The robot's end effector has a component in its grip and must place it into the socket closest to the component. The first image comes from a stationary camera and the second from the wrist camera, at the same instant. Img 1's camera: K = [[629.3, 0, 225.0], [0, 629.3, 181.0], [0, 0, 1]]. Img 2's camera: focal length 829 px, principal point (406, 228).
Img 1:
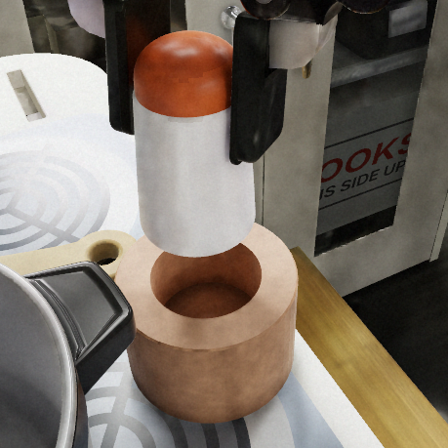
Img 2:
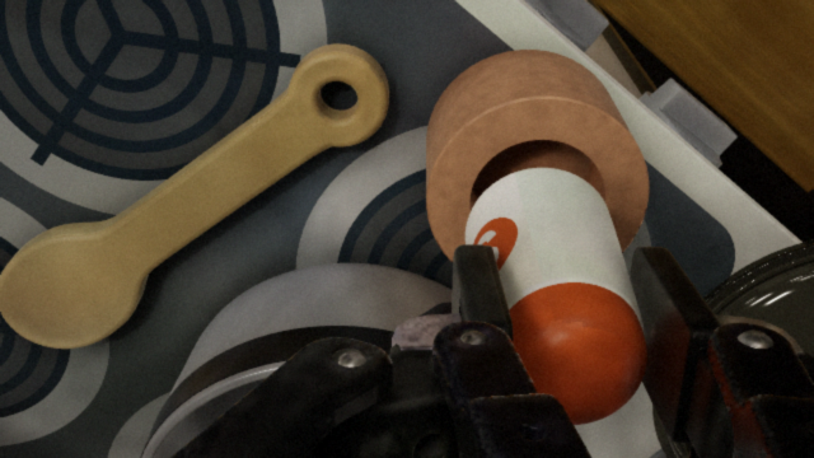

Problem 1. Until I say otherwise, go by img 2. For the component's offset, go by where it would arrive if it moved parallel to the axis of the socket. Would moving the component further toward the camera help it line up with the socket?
No
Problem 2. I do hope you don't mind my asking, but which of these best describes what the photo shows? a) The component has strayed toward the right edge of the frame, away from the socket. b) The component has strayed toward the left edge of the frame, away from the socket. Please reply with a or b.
b
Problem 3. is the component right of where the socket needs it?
no
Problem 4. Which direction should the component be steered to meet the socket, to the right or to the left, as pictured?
It should be steered to the right.
